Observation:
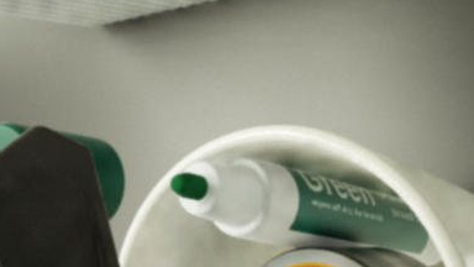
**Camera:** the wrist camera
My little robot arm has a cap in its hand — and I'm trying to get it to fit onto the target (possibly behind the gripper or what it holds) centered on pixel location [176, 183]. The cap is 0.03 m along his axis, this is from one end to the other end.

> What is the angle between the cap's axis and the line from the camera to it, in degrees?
42°
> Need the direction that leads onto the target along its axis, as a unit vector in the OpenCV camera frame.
[0.68, 0.05, 0.73]
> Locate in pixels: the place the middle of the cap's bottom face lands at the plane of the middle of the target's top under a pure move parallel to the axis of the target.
x=151, y=186
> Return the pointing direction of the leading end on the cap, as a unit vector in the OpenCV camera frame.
[0.66, 0.04, 0.75]
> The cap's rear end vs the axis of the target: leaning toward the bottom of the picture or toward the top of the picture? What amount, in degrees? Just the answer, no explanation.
down, 1°
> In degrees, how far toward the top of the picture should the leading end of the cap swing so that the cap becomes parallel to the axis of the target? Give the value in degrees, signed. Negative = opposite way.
-1
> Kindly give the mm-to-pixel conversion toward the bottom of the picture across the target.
5.1
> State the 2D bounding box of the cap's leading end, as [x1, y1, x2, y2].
[59, 137, 126, 229]
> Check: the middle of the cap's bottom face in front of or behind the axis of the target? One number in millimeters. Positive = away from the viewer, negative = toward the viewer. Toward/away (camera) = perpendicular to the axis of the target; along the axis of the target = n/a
6.2
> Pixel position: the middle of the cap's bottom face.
x=91, y=183
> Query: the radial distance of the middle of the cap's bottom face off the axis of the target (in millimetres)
6.3 mm
